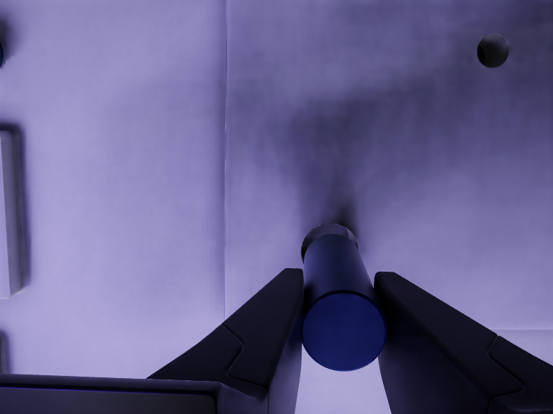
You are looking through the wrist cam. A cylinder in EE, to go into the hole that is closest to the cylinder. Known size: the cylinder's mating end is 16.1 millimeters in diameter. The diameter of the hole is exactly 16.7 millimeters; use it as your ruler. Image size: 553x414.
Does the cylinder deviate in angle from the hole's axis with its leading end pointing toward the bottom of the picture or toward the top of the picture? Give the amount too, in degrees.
0°
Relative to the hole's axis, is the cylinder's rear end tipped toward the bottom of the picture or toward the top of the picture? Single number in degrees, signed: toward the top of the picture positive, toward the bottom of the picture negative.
0
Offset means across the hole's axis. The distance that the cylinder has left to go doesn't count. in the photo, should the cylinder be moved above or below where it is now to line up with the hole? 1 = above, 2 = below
1
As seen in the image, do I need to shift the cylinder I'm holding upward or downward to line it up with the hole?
upward
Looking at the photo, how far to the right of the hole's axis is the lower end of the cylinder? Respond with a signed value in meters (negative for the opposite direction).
0.0000
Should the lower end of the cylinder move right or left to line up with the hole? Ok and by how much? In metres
0.0000 m
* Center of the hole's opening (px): (329, 251)
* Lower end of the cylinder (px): (332, 261)
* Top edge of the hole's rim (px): (330, 223)
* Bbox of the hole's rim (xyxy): [301, 223, 358, 278]
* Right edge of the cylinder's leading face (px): (360, 261)
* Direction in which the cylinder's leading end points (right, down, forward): [0.07, -0.16, 0.99]
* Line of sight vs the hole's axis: 17°
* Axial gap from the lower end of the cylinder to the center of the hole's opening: 0.0048 m
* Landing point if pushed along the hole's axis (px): (329, 256)
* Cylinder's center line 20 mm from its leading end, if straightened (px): (345, 282)
